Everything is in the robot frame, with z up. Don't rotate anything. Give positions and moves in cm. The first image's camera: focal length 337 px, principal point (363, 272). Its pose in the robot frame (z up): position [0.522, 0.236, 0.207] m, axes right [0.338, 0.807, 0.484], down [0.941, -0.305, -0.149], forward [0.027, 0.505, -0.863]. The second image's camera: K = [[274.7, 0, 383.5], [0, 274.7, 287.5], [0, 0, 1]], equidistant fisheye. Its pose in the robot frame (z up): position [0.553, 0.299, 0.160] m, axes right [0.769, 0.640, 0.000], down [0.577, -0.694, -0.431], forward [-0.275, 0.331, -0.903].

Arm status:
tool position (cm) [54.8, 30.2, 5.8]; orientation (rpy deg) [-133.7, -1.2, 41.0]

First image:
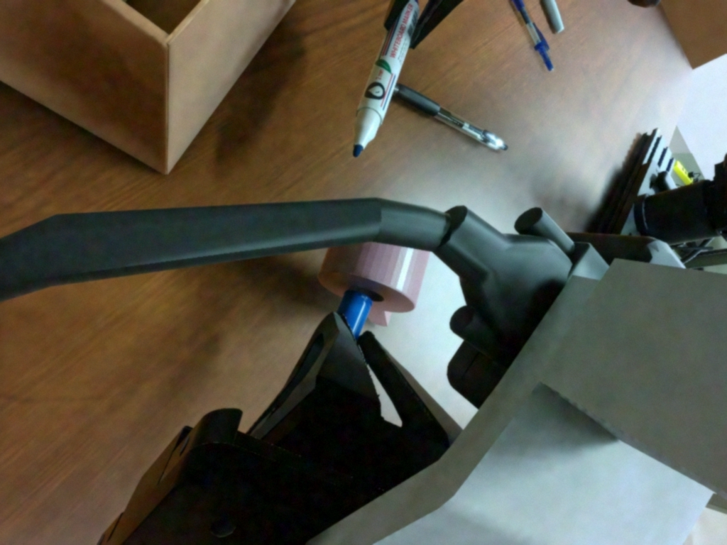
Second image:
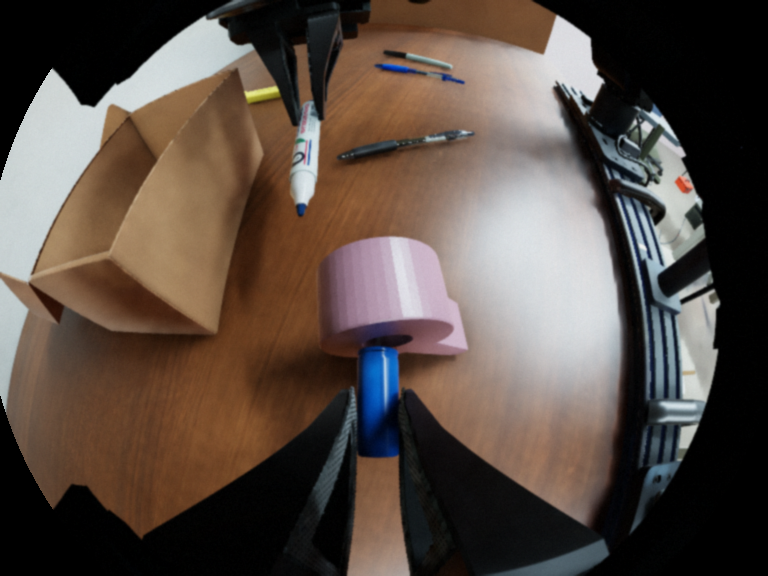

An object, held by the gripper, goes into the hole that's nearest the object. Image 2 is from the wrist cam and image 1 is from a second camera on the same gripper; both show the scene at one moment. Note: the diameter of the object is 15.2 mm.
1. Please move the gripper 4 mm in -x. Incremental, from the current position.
[-0.4, 0.0, 0.0]
